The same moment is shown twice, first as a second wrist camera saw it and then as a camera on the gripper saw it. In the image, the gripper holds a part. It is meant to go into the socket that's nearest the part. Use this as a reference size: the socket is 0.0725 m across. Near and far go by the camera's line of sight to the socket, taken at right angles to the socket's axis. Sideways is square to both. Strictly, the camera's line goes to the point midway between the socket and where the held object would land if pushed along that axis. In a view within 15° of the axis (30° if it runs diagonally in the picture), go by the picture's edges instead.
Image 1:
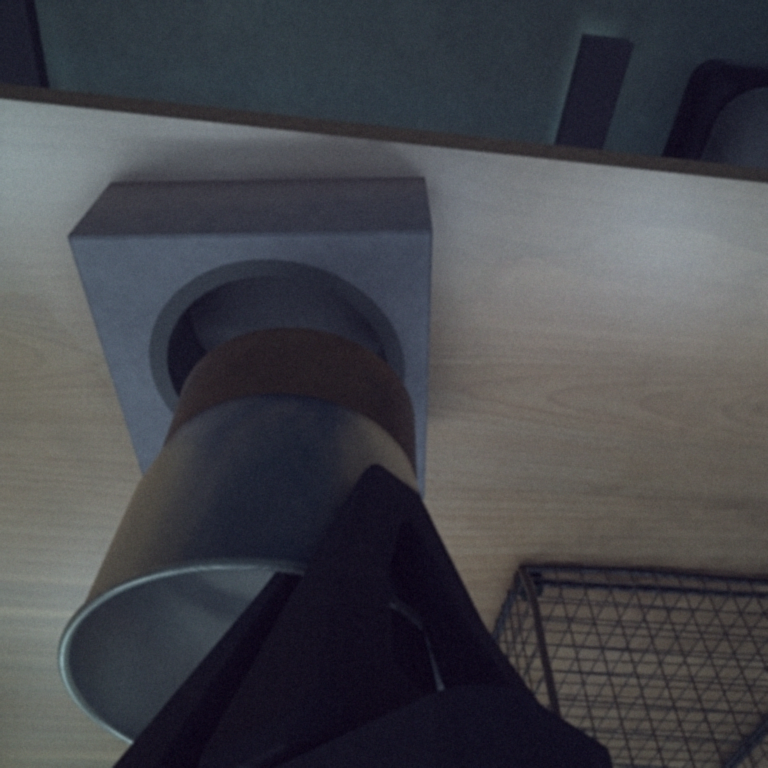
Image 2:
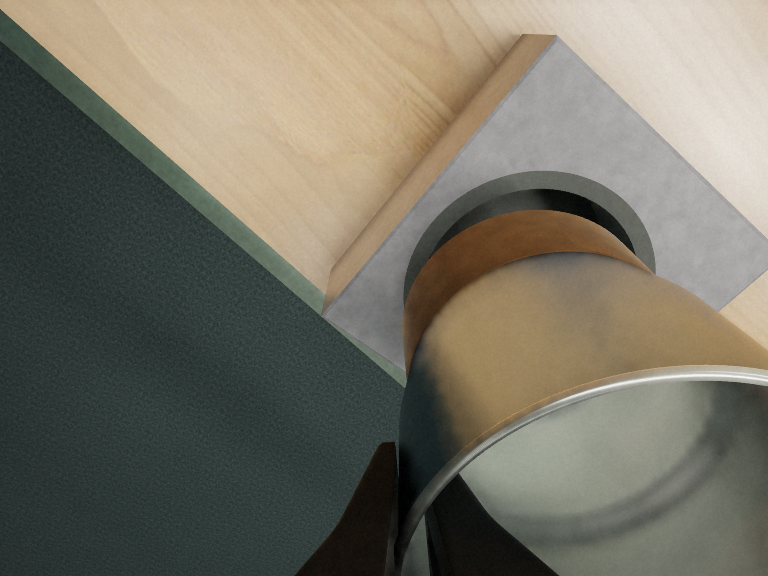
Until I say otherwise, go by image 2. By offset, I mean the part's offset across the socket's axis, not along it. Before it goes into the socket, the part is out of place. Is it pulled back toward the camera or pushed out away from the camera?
Pulled back

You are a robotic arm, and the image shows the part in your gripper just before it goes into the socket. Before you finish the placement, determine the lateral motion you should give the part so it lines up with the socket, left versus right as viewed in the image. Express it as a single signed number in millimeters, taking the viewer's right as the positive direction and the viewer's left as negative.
+5.7 mm
